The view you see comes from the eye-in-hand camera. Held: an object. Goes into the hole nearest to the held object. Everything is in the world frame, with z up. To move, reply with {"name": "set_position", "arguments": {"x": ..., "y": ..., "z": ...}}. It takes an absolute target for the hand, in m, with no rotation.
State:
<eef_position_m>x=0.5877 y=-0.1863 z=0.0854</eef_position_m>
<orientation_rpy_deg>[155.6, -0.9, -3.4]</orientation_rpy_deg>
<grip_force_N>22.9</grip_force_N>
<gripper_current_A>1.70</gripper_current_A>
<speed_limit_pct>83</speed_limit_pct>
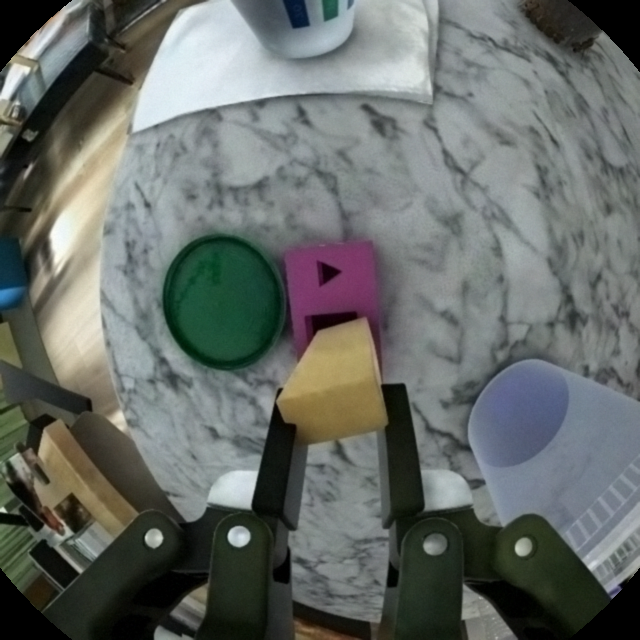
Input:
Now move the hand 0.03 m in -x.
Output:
{"name": "set_position", "arguments": {"x": 0.5577, "y": -0.1863, "z": 0.0854}}
